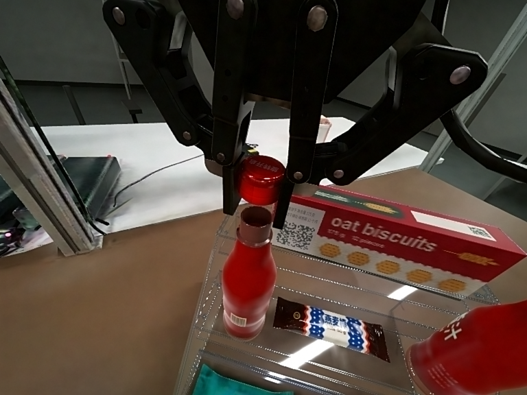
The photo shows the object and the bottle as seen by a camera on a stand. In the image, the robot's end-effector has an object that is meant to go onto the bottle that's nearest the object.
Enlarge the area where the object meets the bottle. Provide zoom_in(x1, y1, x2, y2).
zoom_in(190, 150, 290, 250)
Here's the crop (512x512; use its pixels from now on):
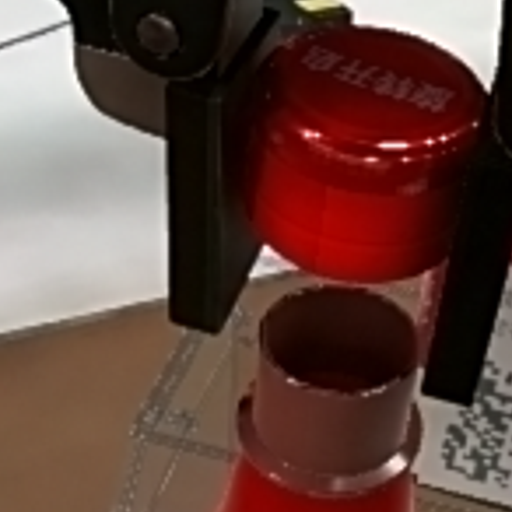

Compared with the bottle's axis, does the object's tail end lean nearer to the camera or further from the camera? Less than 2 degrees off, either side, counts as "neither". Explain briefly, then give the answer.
Lower end at (355, 207)
10 mm back along its center line: (366, 143)
If it were straight, that would be at (364, 139)
The difference has a component of 3.8 px nearer to the camera
At about 4.34 px/mm, that's 3.8 / 4.34 = 0.9 mm
Its tail end leans asin(0.9 / 10) = 5° that way, so its lower end points further from the camera
Answer: nearer

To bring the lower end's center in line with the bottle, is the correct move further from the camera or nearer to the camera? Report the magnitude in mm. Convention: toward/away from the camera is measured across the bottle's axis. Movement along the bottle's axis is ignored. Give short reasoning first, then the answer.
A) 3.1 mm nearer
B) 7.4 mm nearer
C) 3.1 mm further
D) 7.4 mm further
Lower end at (355, 207), bottle at (340, 335)
Gap along the axis ≈ 24.7 mm
Pushed straight on, it lands at (338, 350)
Its miss has a component of 15.1 px nearer to the camera
Scale that way ≈ 4.8 px/mm
Offset = 15.1 / 4.8 = 3.1 mm
Answer: C
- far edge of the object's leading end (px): (364, 141)
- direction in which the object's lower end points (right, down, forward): [-0.13, 0.74, 0.66]
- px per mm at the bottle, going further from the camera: 4.7
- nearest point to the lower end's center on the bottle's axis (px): (358, 193)
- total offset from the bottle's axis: 3.2 mm
